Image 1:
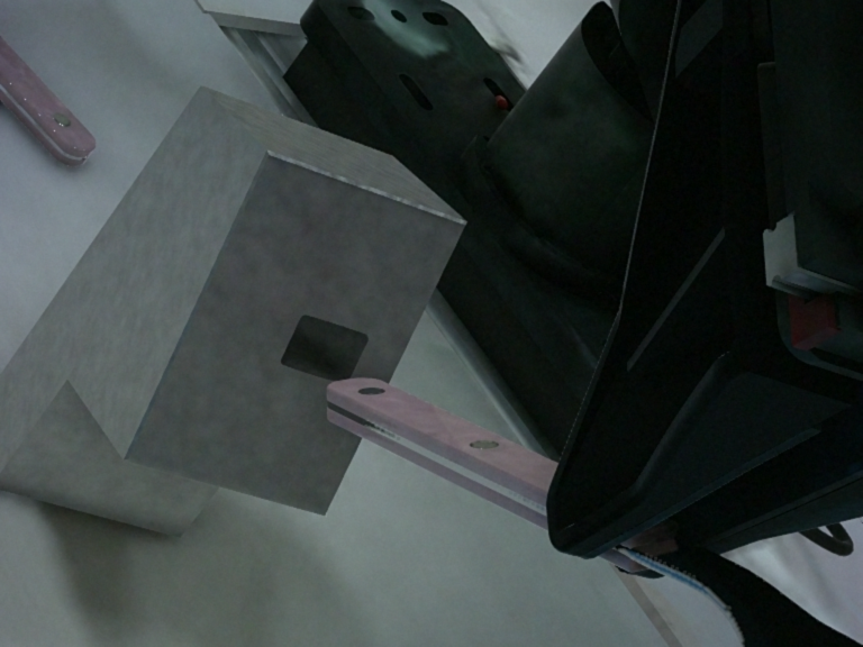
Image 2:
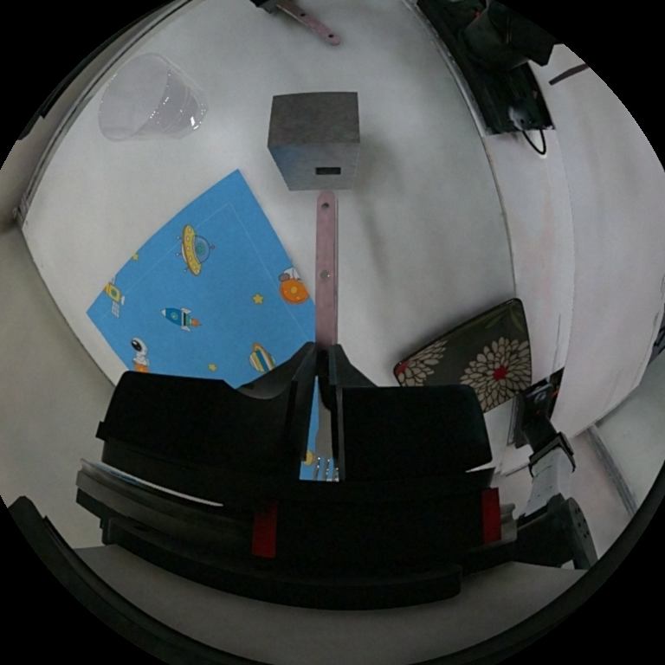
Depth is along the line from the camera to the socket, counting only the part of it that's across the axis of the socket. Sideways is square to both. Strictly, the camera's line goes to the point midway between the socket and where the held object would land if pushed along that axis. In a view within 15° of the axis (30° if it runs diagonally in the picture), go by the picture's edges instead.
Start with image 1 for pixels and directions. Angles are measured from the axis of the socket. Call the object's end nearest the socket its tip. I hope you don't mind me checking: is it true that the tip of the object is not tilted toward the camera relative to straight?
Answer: Yes
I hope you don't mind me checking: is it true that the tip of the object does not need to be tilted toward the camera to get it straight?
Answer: No
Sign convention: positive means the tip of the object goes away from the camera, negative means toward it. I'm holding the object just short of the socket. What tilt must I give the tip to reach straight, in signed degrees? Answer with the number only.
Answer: -5
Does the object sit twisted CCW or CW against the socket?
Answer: It sits twisted 23° CCW.
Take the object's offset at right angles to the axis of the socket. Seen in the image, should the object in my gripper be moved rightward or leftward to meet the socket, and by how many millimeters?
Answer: Rightward, 3.3 mm
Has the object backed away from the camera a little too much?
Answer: Yes
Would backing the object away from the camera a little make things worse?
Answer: Yes
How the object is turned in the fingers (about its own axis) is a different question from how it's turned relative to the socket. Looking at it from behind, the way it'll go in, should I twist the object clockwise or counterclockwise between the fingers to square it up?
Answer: clockwise
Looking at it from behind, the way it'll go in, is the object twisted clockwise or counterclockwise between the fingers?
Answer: counterclockwise
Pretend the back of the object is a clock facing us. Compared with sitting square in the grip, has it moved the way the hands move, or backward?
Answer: It has moved backward, 22°.
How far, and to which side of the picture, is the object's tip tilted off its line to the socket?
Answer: 11° to the left
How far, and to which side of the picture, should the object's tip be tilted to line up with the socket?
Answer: 11° to the right
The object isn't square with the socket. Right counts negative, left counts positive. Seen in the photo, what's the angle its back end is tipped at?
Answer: -11°
